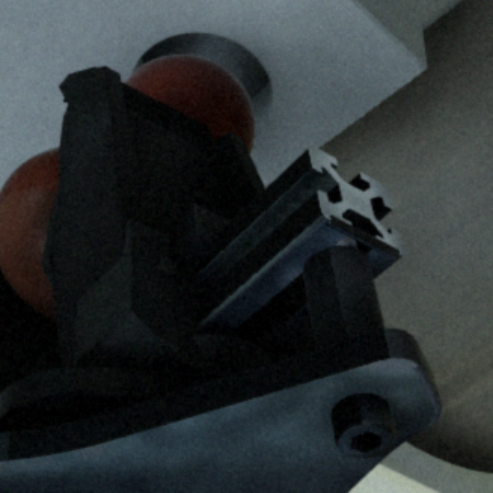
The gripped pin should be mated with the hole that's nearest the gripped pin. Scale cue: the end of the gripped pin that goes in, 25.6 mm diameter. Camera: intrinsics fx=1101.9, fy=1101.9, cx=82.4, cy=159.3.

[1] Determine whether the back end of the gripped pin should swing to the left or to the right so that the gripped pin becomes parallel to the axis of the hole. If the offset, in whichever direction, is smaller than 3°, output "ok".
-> Right
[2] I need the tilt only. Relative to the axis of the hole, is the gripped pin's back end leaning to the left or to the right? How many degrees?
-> Left, 15°
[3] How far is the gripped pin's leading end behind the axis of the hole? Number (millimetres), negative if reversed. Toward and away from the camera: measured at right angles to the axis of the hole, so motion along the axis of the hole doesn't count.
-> 0.2
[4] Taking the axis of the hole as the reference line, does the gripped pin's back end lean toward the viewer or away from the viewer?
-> Toward
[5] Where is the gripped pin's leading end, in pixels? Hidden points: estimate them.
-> (196, 109)
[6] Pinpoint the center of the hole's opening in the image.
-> (199, 97)
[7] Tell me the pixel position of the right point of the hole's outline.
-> (271, 110)
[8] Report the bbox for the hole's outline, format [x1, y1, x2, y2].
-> [128, 32, 273, 157]
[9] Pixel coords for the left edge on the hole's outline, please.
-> (128, 83)
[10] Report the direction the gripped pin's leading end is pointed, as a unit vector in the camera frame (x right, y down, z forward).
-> [0.43, -0.43, 0.79]
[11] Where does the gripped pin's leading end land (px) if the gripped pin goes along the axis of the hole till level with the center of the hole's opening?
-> (199, 97)
